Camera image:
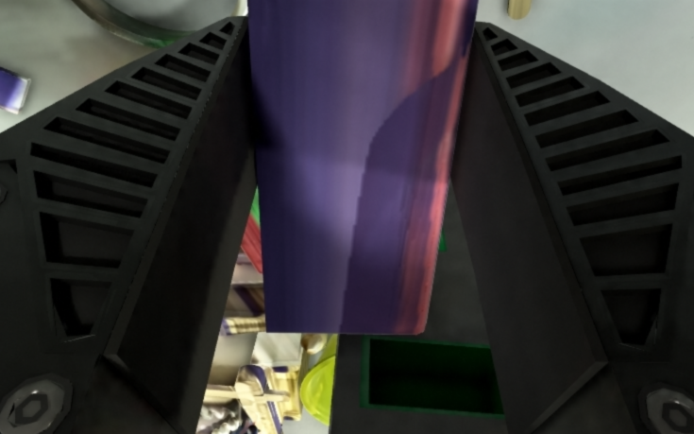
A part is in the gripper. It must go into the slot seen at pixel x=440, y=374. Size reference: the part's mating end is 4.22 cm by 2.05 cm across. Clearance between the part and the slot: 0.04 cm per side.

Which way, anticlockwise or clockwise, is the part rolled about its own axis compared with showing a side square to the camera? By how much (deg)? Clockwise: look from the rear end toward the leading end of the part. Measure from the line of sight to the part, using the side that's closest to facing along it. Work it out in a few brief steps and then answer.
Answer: Across its leading end, its midline runs from (271, 311) to (418, 312)
Square to the camera, that would run from (271, 307) to (418, 315)
So it's rolled about 4° anticlockwise
Final answer: Anticlockwise, 4°
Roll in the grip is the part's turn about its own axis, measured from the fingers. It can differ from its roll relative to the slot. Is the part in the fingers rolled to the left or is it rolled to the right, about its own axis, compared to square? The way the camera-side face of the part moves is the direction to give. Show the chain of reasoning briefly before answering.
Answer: Across its leading end, its midline runs from (271, 311) to (418, 312)
Square in the fingers, that would run from (271, 308) to (418, 314)
So it's rolled about 3° to the right
Final answer: Right
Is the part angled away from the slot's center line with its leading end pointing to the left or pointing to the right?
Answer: Right
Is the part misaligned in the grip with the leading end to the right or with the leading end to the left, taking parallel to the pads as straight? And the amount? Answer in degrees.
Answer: Left, 2°
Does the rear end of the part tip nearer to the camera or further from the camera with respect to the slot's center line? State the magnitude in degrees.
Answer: Further, 7°
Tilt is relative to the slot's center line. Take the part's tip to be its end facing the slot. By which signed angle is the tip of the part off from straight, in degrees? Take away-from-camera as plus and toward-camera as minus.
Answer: -7°
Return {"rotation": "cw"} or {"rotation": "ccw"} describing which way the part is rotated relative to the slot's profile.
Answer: {"rotation": "ccw"}
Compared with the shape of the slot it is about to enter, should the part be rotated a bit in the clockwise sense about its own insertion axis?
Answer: Yes
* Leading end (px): (345, 311)
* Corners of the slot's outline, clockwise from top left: (370, 338), (504, 349), (520, 415), (368, 403)
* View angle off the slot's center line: 33°
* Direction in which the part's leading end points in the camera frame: [-0.05, 0.84, 0.54]
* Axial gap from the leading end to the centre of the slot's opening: 18.5 mm
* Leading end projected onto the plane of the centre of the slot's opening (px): (342, 348)
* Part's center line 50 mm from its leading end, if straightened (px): (358, 160)
